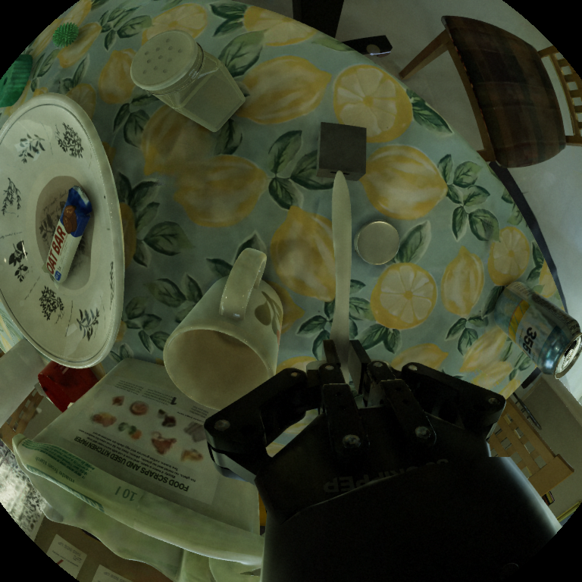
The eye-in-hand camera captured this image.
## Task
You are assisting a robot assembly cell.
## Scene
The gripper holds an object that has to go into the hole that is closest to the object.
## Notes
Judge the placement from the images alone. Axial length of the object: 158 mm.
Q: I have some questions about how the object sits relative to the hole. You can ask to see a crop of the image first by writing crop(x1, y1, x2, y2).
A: crop(300, 140, 400, 240)
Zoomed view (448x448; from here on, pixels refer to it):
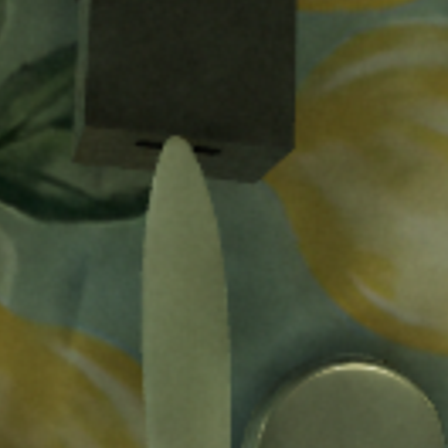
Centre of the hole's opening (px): [178, 147]
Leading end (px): [175, 136]
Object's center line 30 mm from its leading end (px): [186, 341]
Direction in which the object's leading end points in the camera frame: [-0.04, -0.98, -0.19]
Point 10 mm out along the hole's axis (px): [175, 210]
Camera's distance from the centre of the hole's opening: 17.4 cm
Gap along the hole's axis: 1.1 mm
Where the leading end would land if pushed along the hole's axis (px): [176, 129]
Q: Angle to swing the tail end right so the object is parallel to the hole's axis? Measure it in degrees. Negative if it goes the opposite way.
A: -6
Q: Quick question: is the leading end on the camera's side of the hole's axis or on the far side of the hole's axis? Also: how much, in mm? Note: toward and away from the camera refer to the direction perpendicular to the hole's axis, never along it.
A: Camera's side, 9.8 mm
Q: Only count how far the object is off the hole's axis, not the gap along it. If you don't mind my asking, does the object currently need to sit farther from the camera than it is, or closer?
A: farther
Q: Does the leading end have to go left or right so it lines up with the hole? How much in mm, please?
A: Right, 0.4 mm
